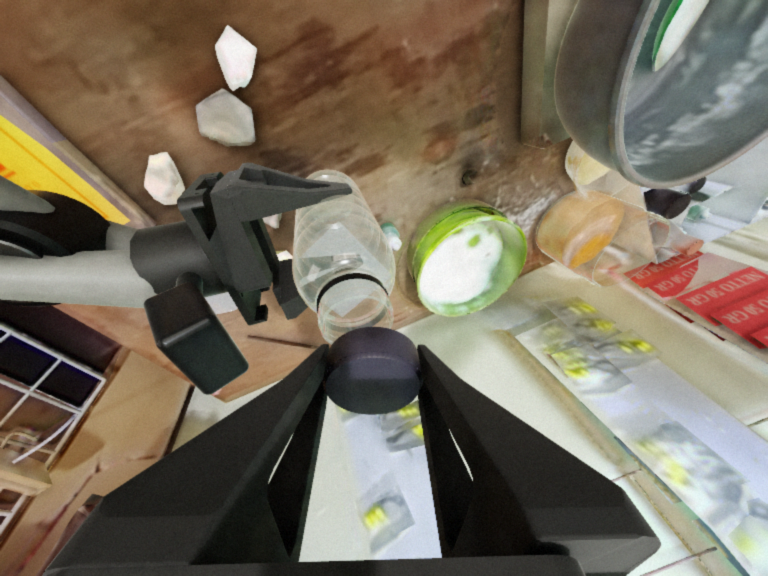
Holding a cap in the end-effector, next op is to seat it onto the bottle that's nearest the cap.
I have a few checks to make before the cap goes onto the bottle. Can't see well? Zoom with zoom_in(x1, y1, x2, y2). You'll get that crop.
zoom_in(280, 250, 460, 430)
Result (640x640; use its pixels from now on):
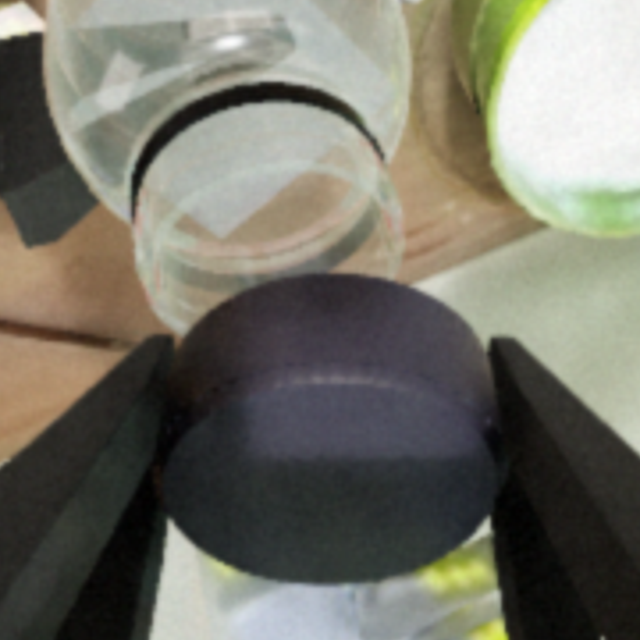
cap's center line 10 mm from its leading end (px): (331, 462)
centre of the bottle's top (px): (277, 265)
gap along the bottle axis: 22.6 mm
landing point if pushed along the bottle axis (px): (298, 260)
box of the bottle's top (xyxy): [143, 161, 404, 353]
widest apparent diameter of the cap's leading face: 324 px
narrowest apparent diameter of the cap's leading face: 215 px
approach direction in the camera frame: [-0.23, -0.59, 0.77]
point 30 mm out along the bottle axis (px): (318, 450)
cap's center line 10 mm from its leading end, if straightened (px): (349, 463)
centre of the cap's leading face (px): (331, 391)
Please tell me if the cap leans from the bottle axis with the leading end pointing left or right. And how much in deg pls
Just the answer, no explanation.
right, 11°
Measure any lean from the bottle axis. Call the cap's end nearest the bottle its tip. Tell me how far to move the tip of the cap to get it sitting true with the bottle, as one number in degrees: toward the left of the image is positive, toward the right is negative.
11°
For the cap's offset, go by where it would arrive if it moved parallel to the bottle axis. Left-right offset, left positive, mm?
-3.0 mm
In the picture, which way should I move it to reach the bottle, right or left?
left
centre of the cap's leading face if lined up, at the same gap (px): (307, 397)
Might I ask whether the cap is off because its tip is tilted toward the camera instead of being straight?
No
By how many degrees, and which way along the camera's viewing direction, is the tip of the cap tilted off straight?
4° away from the camera
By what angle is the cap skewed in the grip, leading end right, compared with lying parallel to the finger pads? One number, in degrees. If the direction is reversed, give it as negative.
0
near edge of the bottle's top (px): (253, 165)
